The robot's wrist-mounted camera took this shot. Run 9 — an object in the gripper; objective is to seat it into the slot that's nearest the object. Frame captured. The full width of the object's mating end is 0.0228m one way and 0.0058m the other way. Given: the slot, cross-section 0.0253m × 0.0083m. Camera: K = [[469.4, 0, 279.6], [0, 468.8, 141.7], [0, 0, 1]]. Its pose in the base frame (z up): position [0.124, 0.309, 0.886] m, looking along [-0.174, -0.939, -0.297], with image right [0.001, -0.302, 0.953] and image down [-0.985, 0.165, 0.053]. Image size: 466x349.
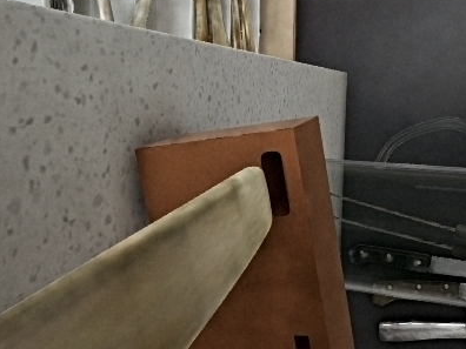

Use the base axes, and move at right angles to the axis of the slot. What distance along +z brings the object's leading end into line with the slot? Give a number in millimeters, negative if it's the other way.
-1

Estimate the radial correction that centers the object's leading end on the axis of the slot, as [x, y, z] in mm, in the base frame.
[-0.7, 0.0, -0.6]

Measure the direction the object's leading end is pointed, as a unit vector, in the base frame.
[-0.06, -0.99, -0.11]

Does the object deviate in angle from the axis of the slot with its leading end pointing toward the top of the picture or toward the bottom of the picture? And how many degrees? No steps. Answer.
Down, 3°

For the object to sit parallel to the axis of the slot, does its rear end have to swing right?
No

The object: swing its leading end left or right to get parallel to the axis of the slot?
Right
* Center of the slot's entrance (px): (275, 184)
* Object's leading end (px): (262, 194)
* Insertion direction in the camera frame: [0.30, -0.17, 0.94]
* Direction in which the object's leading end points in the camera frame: [0.19, -0.11, 0.98]
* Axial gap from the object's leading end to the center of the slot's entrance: 16 mm
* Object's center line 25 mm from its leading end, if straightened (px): (233, 216)
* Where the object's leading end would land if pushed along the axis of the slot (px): (276, 182)
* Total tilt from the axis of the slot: 7°
